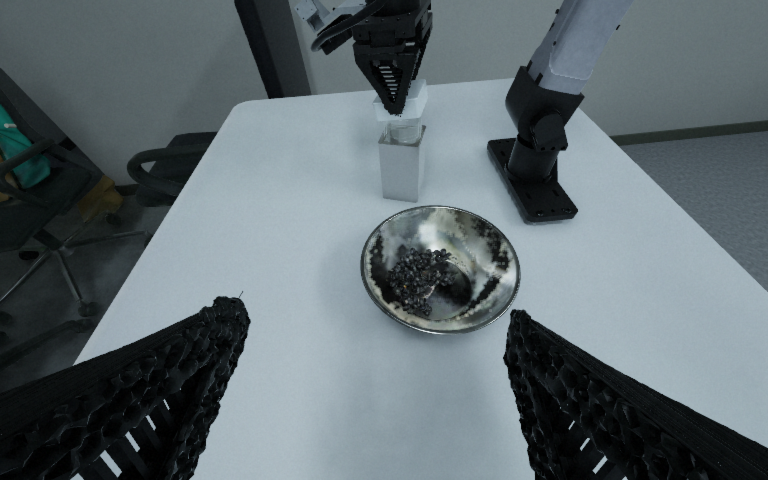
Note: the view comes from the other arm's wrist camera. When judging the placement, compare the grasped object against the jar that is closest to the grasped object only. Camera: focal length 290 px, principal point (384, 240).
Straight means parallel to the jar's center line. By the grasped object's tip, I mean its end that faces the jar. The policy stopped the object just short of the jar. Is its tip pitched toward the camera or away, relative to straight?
Its tip is pitched toward the camera.

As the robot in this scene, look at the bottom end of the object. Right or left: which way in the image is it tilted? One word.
right

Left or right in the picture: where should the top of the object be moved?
Right
